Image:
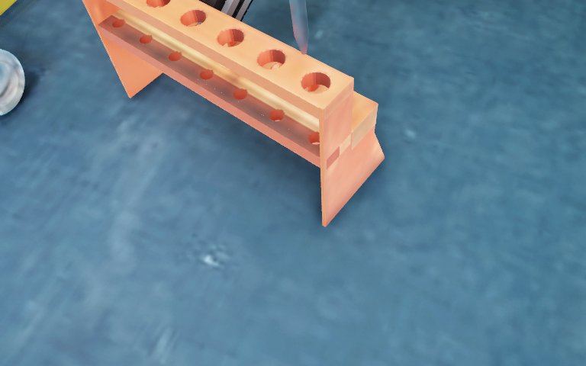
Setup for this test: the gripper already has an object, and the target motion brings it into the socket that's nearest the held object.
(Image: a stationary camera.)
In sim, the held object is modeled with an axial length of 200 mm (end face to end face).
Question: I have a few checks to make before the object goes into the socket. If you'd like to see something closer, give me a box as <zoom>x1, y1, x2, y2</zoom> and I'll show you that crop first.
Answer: <zoom>240, 0, 370, 130</zoom>
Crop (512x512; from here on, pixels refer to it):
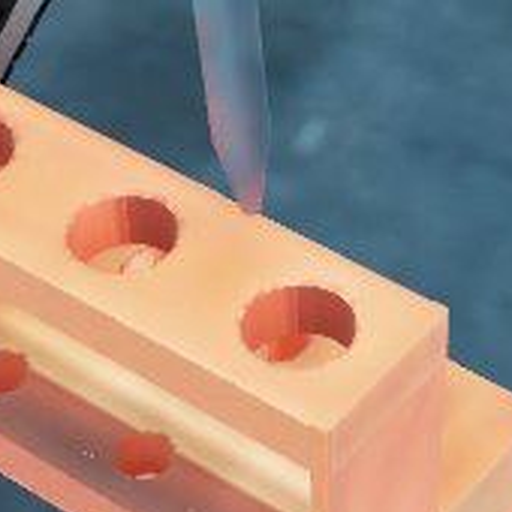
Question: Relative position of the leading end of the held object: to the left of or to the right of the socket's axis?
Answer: left
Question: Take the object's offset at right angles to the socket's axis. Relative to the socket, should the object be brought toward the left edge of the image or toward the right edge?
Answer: It should be brought toward the right edge.
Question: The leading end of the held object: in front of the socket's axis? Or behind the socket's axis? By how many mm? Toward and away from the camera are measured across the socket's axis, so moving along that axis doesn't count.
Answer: 0 mm
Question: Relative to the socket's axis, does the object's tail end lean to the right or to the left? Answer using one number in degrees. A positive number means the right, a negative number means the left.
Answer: -2.9
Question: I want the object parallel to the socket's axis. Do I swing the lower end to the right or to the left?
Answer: left
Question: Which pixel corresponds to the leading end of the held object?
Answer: (250, 209)
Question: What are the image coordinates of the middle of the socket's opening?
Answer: (298, 324)
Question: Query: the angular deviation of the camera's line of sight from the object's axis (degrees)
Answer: 50.7
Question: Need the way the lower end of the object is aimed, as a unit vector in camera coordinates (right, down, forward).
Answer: [0.12, 0.58, 0.80]
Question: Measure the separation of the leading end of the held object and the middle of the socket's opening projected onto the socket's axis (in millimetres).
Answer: 16
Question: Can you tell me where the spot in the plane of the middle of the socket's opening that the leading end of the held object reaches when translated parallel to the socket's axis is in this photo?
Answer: (257, 326)
